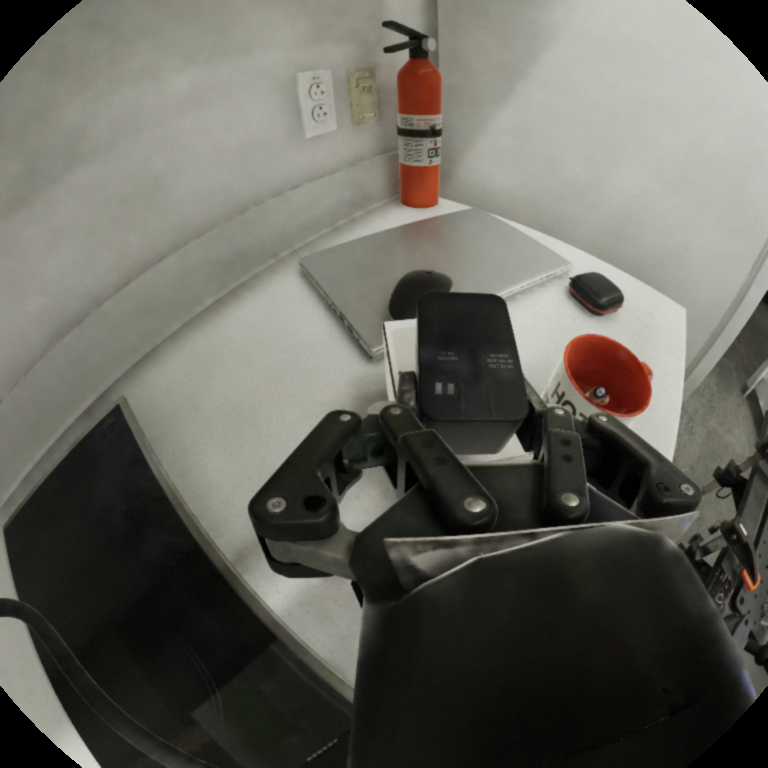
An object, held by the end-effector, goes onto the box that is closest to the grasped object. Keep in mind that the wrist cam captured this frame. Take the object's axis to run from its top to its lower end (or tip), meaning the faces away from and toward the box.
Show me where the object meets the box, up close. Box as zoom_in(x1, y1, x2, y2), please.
zoom_in(280, 170, 740, 630)
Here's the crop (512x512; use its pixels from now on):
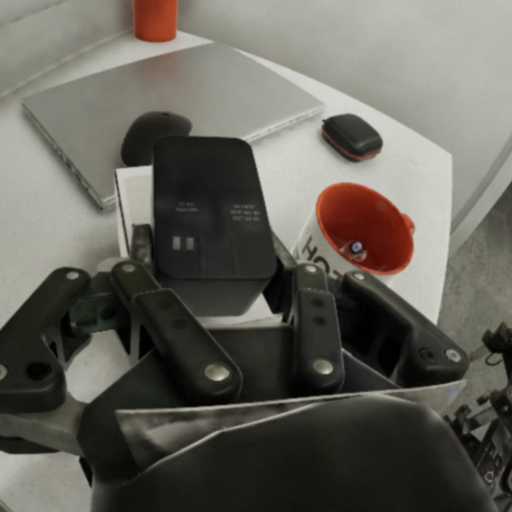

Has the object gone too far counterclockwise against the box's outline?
No

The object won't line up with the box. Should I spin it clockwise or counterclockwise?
Spin it 10° counterclockwise.

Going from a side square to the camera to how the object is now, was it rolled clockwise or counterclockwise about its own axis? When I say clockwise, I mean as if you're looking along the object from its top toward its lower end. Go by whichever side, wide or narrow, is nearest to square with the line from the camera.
Counterclockwise

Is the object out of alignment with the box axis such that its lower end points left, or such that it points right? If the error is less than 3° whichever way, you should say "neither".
neither

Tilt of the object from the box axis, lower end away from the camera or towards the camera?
Away

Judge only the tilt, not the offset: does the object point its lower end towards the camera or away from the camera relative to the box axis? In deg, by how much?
5° away

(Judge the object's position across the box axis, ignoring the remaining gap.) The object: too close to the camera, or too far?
Too close
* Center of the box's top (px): (192,232)
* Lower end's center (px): (198,246)
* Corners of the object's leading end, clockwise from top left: (150,187), (234,189), (252,317), (150,317)
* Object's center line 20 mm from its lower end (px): (204,224)
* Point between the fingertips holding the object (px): (202,243)
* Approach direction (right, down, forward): [0.04, 0.60, 0.80]
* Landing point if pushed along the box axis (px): (190,279)
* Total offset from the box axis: 34 mm
